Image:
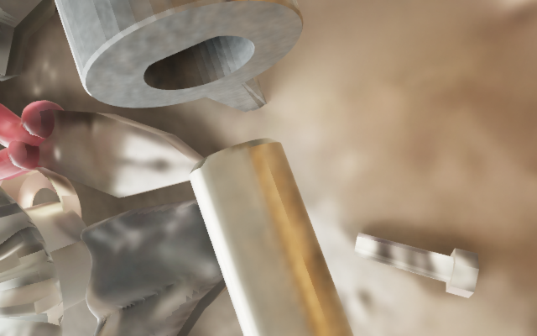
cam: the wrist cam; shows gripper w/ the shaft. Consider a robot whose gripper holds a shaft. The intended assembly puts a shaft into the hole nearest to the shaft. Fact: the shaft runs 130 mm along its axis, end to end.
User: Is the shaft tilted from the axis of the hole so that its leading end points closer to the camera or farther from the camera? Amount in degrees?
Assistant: Farther, 3°
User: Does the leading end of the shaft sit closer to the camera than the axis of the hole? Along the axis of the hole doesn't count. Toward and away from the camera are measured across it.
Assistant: No
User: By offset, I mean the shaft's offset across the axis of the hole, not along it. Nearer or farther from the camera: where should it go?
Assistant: nearer
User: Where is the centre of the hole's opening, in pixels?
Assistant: (201, 65)
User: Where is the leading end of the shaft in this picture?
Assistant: (233, 154)
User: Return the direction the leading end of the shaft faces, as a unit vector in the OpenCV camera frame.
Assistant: [-0.35, -0.93, 0.10]
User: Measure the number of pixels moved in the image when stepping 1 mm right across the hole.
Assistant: 5.0
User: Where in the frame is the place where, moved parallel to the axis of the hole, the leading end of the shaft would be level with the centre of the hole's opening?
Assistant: (204, 69)
